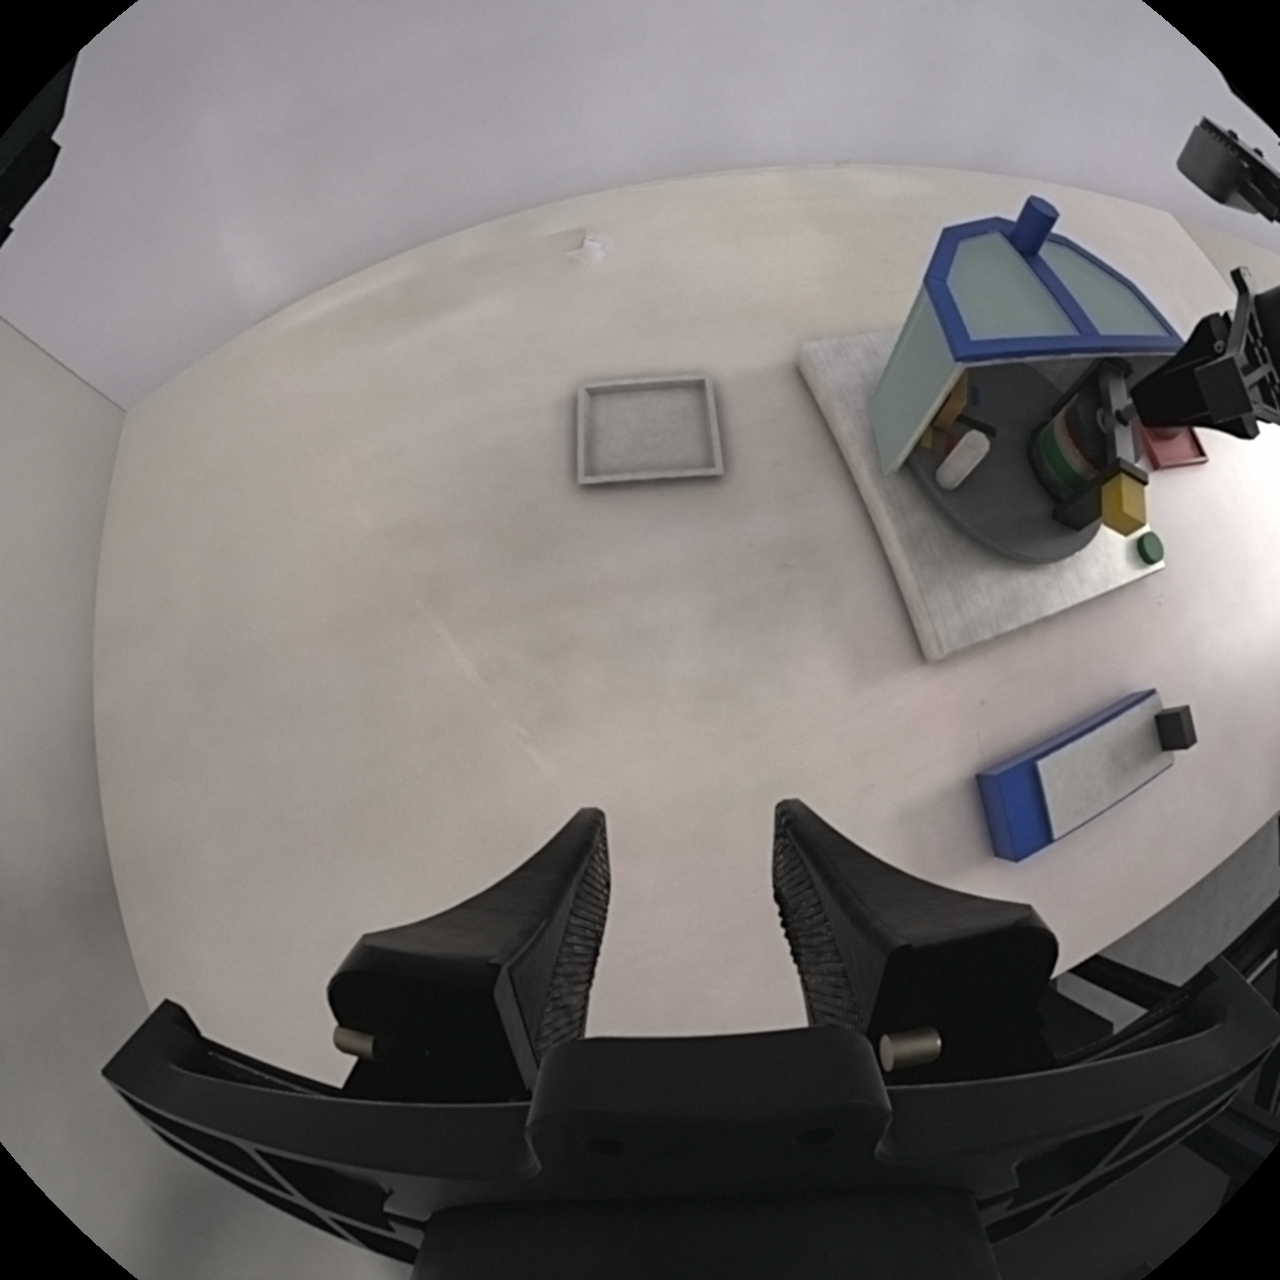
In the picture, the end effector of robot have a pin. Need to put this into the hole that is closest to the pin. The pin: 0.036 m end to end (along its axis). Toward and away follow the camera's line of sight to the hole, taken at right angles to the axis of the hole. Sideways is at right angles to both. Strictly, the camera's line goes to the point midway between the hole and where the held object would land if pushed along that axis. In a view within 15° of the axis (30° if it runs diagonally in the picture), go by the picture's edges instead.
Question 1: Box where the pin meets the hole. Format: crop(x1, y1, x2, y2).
crop(1080, 370, 1180, 470)
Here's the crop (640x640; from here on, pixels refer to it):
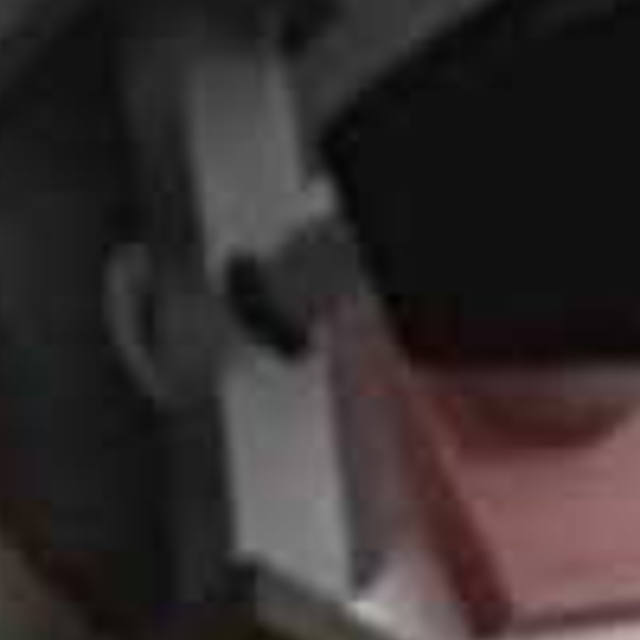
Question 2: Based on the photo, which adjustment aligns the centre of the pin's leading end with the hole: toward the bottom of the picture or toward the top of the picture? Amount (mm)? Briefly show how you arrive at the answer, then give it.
Bottom at [283, 295], hole at [266, 306]
Gap along the axis ≈ 2.3 mm
Pushed straight in, it lands at [268, 308]
Its miss has a component of 2.9 px toward the bottom of the picture
Scale that way ≈ 11.63 px/mm
Offset = 2.9 / 11.63 = 0.2 mm
Answer: 0.2 mm up
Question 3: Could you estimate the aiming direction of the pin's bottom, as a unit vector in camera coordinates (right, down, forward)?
[-0.03, 0.11, 0.99]
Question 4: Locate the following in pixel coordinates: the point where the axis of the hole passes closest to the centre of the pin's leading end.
[281, 292]
